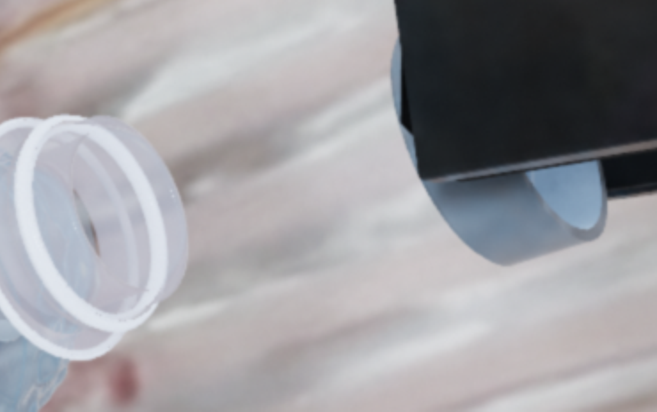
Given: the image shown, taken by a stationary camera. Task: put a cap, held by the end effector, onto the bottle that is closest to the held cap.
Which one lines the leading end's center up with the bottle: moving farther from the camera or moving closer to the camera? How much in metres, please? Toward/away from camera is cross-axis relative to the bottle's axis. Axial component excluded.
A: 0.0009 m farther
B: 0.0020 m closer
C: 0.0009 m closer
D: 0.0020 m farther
B

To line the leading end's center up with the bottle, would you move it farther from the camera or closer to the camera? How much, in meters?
0.0020 m closer

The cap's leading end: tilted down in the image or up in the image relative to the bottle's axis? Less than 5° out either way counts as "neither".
neither
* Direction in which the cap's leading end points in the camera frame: [-0.73, 0.40, 0.55]
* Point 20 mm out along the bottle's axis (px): (232, 165)
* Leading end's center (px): (457, 143)
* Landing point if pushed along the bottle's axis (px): (154, 254)
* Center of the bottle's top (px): (128, 206)
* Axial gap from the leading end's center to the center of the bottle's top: 0.0523 m
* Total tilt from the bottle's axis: 0.6°
